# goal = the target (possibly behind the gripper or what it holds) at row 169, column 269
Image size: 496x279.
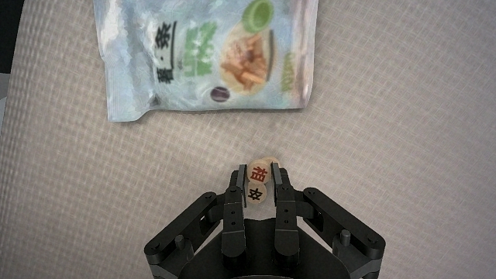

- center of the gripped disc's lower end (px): x=259, y=169
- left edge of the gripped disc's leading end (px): x=247, y=170
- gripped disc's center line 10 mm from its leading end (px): x=259, y=173
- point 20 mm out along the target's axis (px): x=270, y=176
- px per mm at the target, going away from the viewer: 0.9
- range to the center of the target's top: 22.5 cm
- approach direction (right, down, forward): [0.03, -0.20, 0.98]
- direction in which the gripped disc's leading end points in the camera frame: [0.05, -0.25, 0.97]

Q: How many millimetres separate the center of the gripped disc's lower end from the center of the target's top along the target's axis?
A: Hard to tell from this far: about 0 to 20 mm. A closer look would settle it.
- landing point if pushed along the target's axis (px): x=258, y=166

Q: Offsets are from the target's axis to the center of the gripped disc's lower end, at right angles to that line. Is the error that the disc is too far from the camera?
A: No

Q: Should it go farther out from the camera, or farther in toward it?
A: Farther out from the camera, 4.9 mm.

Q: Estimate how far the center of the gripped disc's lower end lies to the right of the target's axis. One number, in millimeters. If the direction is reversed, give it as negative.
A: -10.4

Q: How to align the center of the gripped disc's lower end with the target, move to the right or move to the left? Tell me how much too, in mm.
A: right, 10.4 mm
